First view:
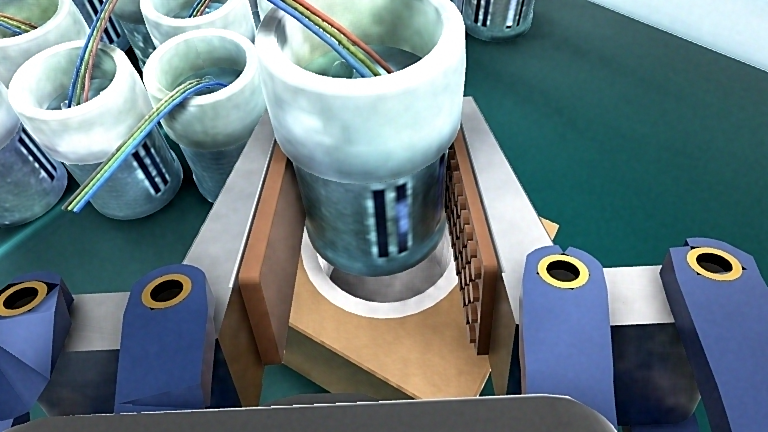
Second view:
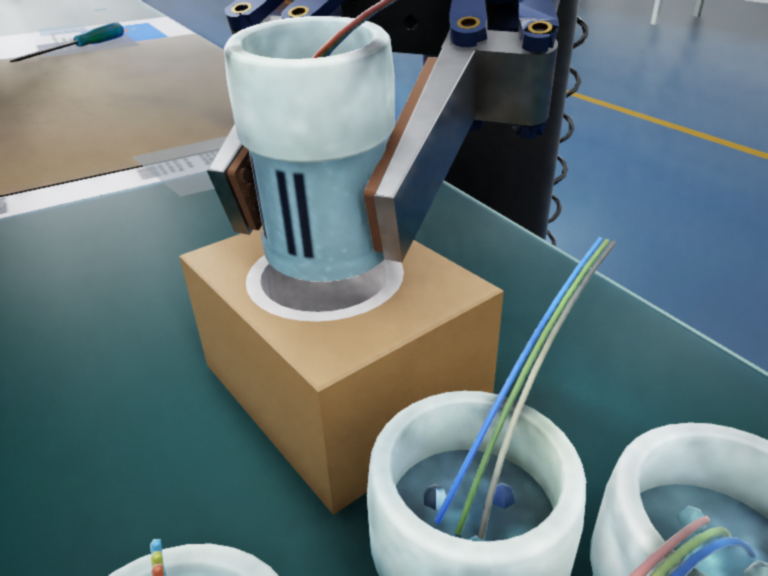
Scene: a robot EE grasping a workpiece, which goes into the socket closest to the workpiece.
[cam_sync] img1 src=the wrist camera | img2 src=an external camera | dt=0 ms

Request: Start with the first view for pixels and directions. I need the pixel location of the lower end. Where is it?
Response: [376, 218]

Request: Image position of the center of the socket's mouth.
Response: [385, 239]

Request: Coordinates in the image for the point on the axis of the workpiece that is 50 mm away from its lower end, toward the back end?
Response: [360, 36]

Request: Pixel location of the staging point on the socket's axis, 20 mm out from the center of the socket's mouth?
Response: [383, 193]

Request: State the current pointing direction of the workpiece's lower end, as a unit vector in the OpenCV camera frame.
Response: [0.04, 0.62, 0.79]

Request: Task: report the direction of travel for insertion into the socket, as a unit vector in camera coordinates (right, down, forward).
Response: [0.02, 0.56, 0.83]

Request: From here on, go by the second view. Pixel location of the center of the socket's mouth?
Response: [325, 273]

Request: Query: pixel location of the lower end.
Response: [328, 244]

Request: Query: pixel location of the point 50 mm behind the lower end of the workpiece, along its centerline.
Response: [308, 48]

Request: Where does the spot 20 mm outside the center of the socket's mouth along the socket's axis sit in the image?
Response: [318, 207]

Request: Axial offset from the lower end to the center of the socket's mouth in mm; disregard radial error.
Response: 9.8 mm

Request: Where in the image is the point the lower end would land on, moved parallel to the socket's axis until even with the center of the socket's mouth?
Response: [331, 275]

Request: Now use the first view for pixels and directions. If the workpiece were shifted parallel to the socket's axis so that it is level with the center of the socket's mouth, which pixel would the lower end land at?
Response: [377, 239]

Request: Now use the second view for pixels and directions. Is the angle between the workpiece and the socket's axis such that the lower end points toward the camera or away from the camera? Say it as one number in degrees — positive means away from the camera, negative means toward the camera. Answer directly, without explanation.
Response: 4

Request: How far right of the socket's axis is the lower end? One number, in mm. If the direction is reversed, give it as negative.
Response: 1.6

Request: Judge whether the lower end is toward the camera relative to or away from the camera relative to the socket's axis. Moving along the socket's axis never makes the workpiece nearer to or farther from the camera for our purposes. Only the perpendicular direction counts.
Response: toward

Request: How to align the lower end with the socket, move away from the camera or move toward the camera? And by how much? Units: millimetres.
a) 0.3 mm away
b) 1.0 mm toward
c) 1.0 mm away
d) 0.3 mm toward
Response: c

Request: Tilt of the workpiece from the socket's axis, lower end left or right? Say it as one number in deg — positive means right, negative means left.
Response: 0

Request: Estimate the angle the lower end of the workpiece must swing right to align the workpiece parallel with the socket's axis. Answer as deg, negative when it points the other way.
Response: 0

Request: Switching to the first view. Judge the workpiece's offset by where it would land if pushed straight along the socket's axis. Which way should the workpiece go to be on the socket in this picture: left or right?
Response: right

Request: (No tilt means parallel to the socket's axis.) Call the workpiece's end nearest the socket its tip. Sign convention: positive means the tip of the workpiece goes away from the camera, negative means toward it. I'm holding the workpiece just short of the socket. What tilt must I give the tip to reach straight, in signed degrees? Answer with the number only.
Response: 4

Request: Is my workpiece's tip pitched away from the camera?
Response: No.
